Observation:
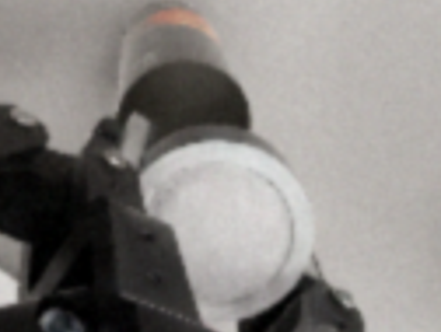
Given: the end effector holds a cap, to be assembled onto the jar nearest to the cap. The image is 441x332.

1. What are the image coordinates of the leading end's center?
(212,210)

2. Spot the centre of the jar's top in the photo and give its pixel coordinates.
(183,125)

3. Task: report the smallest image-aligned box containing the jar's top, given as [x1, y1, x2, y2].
[115, 61, 250, 185]

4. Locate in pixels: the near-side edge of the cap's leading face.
(195,125)

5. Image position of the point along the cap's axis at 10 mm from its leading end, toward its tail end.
(214,230)

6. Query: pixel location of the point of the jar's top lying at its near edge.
(170,61)

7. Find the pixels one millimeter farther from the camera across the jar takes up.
3.1

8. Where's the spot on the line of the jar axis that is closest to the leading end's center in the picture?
(198,205)

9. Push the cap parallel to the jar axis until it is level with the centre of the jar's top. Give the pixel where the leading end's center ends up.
(194,130)

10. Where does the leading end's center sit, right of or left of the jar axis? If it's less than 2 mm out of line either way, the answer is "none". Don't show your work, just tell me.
Right

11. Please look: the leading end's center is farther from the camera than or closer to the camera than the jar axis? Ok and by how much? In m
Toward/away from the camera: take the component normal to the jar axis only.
Farther, 0.0021 m

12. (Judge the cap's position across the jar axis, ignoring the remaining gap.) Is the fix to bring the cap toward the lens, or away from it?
Toward the lens, 2.1 mm.

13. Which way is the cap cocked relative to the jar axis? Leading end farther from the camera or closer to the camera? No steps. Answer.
Farther

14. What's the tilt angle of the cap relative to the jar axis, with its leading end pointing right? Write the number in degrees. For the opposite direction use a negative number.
2
